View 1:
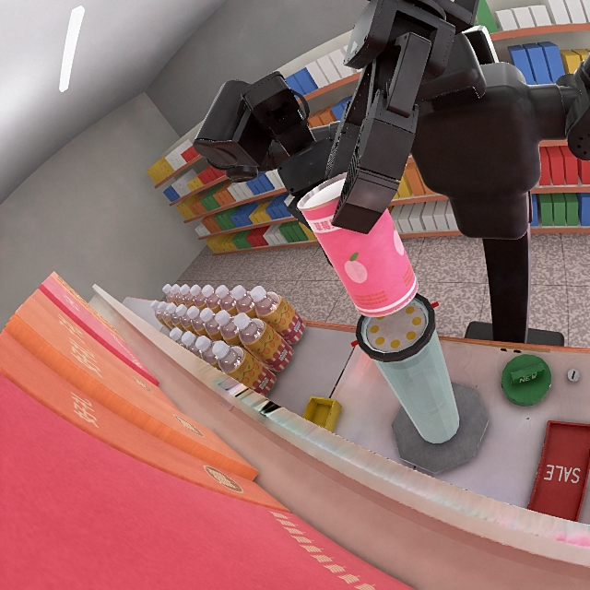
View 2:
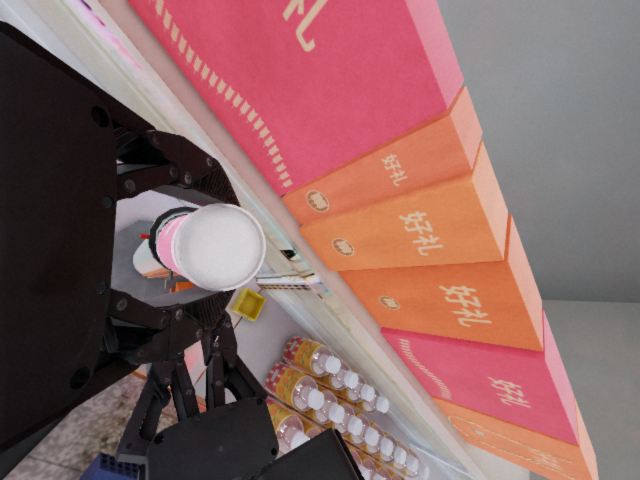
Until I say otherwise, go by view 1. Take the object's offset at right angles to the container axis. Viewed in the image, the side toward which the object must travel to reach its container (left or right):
Left
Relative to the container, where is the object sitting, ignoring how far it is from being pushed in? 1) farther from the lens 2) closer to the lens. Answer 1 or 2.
1
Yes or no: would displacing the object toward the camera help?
Yes
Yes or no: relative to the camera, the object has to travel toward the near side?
Yes
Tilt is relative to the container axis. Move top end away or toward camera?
toward
